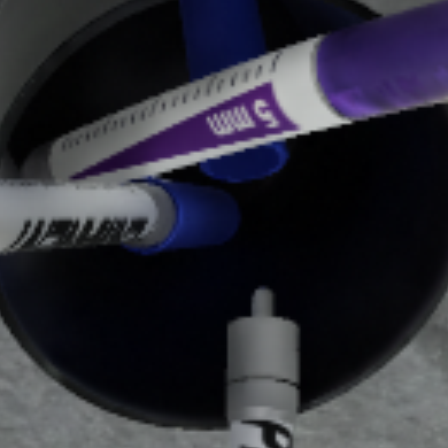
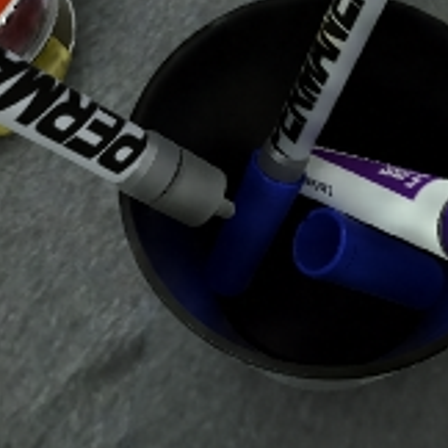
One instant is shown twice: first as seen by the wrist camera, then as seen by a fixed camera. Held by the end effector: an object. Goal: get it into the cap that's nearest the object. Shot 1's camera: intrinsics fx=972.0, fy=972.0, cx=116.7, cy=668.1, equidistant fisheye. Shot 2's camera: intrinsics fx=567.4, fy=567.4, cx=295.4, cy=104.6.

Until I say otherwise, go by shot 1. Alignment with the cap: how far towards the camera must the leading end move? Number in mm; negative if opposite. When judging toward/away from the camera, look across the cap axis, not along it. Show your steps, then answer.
Shot 1: leading end at [263, 288], cap at [244, 162]
Shot 2: leading end at [232, 213], cap at [317, 240]
Let g be the gap along the axis, d the offset away from shot 1's camera, and s the offset to the right in shot 1
s ≈ 0.2 mm
In shot 1 it looks 23.8 mm out along the axis: 0.89 g + 0.46 d = 23.8
In shot 2 it looks 1.2 mm across the axis (down is positive): 0.63 d + 0.78 s = 1.2
Solving: g = 25.9 mm, d = 1.7 mm
Final answer: 1.7

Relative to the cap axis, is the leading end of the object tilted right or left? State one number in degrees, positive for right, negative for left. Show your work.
Leading end at [263, 288]
20 mm back along its center line: [262, 390]
If it were straight, that would be at [276, 390]
The difference has a component of 13.9 px left
At about 5.53 px/mm, that's 13.9 / 5.53 = 2.5 mm
Its back end leans asin(2.5 / 20) = 7° that way, so its leading end points right
Final answer: 7

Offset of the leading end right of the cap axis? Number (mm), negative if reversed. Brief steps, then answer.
Leading end at [263, 288], cap at [244, 162]
Gap along the axis ≈ 26.1 mm
Pushed straight in, it lands at [245, 165]
Its miss has a component of 1.1 px right
Scale that way ≈ 5.23 px/mm
Offset = 1.1 / 5.23 = 0.2 mm
Final answer: 0.2

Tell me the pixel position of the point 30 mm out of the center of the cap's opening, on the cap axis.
[264, 305]

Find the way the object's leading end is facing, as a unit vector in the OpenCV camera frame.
[0.04, -1.00, -0.03]

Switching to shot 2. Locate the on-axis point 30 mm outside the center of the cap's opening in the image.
[223, 203]

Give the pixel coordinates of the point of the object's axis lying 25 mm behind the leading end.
[136, 160]

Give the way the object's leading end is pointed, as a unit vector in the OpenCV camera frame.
[0.68, 0.51, 0.53]

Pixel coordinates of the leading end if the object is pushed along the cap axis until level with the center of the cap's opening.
[313, 244]

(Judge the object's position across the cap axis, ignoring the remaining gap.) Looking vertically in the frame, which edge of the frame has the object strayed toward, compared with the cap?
The bottom edge

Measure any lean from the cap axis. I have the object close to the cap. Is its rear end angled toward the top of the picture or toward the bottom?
Top

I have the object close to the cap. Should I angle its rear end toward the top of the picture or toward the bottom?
Bottom
